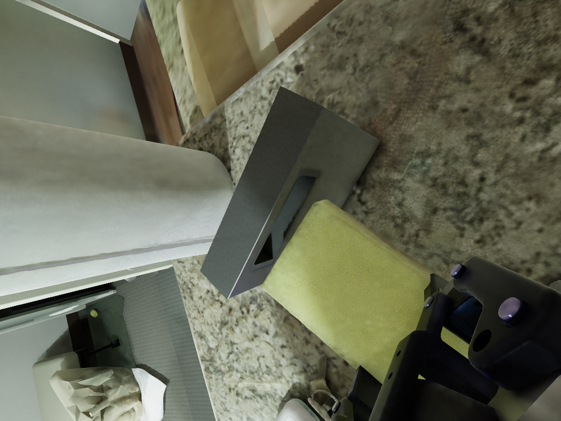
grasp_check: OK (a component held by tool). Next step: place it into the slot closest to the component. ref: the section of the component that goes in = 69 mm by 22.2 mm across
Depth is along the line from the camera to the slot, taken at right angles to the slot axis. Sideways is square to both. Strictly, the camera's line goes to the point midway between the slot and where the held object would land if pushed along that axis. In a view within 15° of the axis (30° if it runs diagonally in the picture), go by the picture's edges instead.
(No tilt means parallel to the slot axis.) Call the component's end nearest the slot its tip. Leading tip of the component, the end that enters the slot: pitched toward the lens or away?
Toward the lens
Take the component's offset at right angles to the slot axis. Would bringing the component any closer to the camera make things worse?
Yes
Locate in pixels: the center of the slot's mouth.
(284, 221)
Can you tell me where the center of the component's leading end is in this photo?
(291, 243)
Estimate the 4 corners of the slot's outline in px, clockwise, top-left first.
(299, 175), (316, 177), (272, 259), (253, 265)
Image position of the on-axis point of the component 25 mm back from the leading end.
(322, 267)
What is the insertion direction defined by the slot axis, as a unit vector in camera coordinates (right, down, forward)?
[-0.72, -0.54, 0.44]
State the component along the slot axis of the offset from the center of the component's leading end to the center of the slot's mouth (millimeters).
14.9
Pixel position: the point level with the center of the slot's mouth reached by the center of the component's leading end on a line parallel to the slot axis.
(274, 229)
